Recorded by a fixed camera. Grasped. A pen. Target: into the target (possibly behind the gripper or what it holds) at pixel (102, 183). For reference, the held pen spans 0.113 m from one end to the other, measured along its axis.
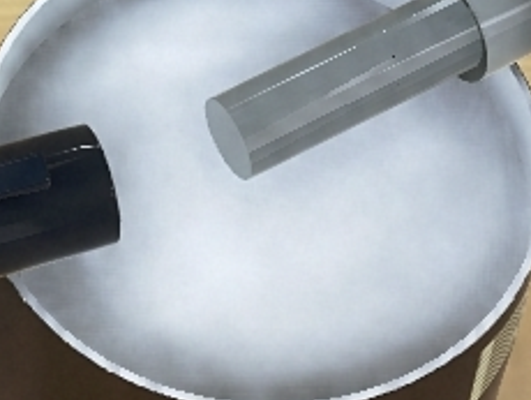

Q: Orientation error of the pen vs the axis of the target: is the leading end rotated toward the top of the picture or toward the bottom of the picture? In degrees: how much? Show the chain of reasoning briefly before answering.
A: Leading end at (227, 139)
30 mm back along its center line: (479, 16)
If it were straight, that would be at (503, 63)
The difference has a component of 52.6 px toward the top of the picture
At about 9.81 px/mm, that's 52.6 / 9.81 = 5.4 mm
Its back end leans asin(5.4 / 30) = 10° that way, so its leading end points toward the bottom of the picture
So: Down, 10°

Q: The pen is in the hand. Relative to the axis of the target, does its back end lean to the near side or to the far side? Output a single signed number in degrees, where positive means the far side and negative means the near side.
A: 3

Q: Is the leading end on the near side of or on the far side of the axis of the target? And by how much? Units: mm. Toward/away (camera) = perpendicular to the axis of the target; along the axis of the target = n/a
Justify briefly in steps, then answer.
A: Leading end at (227, 139), target at (102, 183)
Gap along the axis ≈ 12.8 mm
Pushed straight in, it lands at (104, 173)
Its miss has a component of 4.9 px to the near side
Scale that way ≈ 1.82 px/mm
Offset = 4.9 / 1.82 = 2.7 mm
So: Near side, 2.7 mm
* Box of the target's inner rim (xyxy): [86, 132, 118, 233]
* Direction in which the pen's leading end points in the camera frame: [-0.88, 0.43, -0.20]
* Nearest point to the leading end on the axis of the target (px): (223, 149)
